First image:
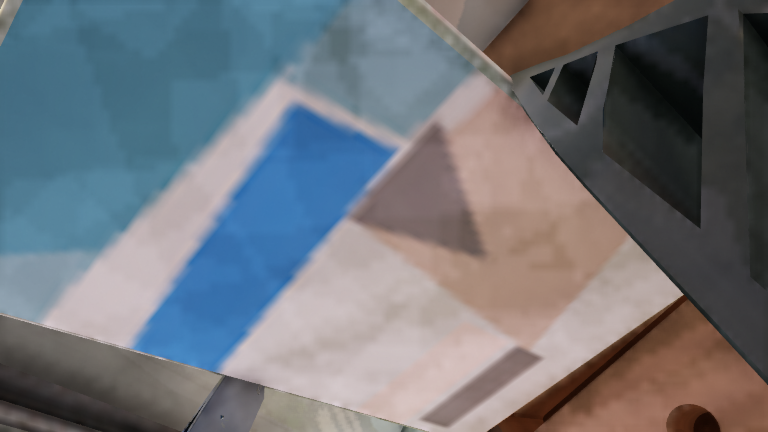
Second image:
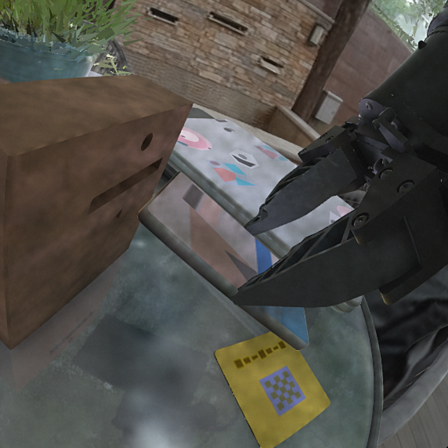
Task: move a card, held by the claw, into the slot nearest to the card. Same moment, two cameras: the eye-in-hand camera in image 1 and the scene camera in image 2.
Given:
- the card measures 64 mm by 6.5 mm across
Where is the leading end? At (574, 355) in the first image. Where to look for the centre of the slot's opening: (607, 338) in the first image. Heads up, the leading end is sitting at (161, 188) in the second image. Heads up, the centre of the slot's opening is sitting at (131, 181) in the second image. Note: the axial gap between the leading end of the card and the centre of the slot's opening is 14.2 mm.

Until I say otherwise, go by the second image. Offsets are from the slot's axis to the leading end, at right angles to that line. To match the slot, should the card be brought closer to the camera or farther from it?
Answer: Closer
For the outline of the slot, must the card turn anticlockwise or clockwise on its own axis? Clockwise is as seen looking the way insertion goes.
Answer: anticlockwise
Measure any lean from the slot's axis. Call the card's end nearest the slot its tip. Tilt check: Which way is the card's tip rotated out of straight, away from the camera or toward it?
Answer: The tip is rotated 12° toward the camera.
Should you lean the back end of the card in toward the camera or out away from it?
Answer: toward
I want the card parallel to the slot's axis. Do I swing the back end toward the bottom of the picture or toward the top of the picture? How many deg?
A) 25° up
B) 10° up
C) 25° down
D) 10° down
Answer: B
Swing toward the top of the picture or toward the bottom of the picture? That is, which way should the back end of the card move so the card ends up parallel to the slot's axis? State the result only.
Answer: up
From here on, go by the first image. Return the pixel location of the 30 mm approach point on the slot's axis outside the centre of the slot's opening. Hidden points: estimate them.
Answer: (561, 314)
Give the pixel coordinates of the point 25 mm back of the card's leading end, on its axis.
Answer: (499, 318)
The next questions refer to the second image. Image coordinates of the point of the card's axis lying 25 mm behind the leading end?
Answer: (197, 221)
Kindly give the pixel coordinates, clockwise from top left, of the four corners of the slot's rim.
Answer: (91, 199), (163, 156), (157, 169), (86, 215)
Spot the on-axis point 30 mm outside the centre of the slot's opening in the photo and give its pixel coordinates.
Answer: (181, 213)
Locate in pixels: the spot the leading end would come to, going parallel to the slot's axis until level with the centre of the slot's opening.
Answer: (138, 174)
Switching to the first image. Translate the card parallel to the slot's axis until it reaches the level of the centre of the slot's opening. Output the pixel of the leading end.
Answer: (595, 363)
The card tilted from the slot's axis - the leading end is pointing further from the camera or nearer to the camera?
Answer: nearer
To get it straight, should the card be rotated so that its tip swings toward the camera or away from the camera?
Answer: Away from the camera
